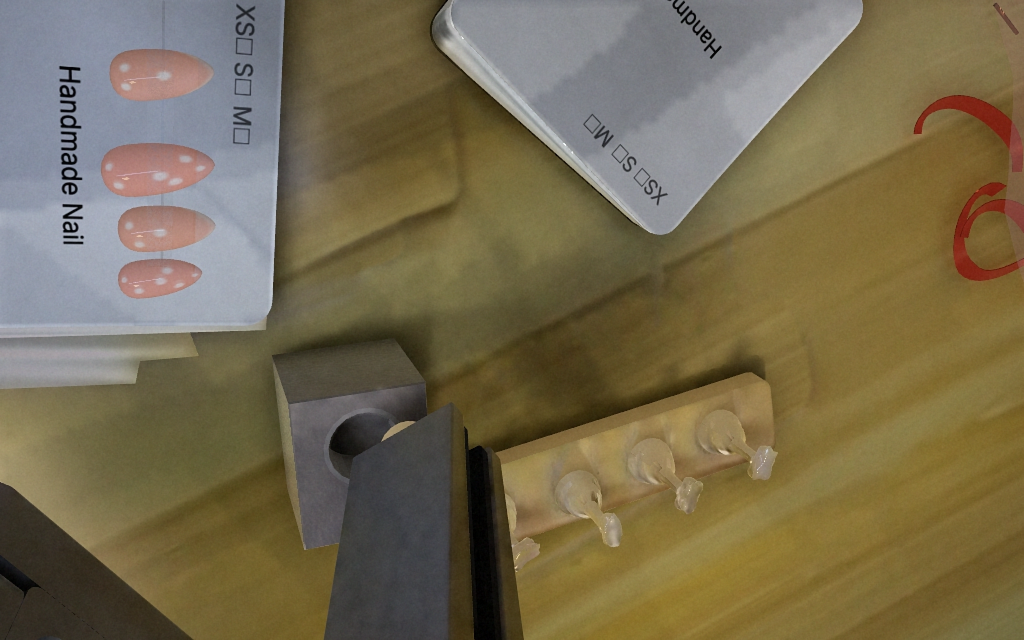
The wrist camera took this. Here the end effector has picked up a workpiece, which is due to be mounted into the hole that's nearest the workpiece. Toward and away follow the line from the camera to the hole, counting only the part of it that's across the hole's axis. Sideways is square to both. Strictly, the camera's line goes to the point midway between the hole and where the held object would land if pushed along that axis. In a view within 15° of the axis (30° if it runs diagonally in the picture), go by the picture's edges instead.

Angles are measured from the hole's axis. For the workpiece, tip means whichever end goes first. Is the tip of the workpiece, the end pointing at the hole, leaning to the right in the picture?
No
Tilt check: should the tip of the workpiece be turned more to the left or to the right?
right
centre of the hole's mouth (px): (365, 447)
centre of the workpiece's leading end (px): (406, 449)
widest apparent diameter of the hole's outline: 75 px
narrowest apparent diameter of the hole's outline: 66 px
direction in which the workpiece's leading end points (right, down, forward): [-0.50, -0.18, 0.85]
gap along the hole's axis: 9.8 mm
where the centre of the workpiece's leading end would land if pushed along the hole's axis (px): (395, 431)
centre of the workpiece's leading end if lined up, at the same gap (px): (374, 466)
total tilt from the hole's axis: 12 degrees
